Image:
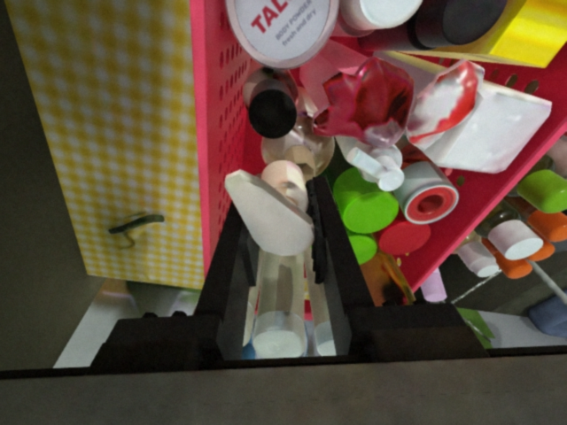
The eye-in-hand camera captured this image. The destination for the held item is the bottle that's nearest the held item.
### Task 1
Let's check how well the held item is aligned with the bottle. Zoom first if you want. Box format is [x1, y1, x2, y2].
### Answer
[200, 110, 370, 280]
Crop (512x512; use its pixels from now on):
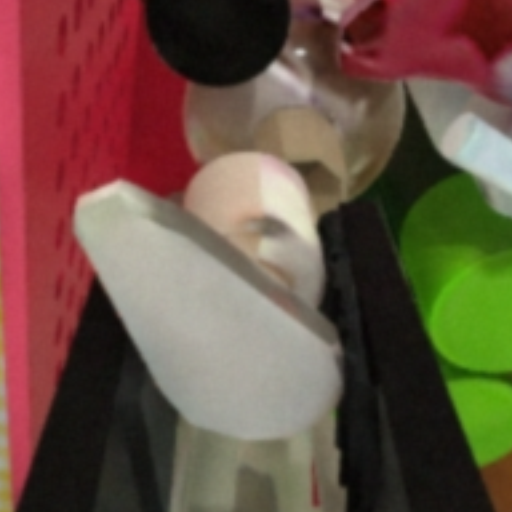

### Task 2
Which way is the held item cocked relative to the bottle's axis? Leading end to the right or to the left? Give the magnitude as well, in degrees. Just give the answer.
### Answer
0 deg

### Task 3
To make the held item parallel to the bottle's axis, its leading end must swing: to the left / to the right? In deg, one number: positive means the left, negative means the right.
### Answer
0

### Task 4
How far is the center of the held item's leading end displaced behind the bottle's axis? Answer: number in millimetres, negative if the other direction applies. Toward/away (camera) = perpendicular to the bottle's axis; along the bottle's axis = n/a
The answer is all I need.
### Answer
-9.1

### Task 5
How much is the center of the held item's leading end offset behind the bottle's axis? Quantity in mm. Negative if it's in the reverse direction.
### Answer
-9.1

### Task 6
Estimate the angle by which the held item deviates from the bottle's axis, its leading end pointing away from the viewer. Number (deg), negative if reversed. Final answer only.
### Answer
0

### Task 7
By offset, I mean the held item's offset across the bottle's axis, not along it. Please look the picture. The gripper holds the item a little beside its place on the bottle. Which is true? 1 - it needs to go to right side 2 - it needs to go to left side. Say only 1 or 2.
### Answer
1

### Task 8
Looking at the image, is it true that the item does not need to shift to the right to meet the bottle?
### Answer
No

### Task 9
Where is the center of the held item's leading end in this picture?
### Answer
(246, 208)

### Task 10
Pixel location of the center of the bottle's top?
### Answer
(303, 194)

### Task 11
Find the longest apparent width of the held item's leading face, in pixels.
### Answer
126 px

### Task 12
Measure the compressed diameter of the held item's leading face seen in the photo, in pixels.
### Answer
106 px

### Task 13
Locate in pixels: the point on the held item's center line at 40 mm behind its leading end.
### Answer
(257, 359)

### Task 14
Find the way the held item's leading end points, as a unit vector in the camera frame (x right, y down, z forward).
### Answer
[-0.04, -0.66, 0.75]

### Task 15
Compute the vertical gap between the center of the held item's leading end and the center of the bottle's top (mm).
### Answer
16.9 mm

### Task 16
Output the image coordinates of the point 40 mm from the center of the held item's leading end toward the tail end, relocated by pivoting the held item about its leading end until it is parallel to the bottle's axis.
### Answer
(255, 358)

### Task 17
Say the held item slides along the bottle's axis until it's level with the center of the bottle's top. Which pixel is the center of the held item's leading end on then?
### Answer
(244, 163)
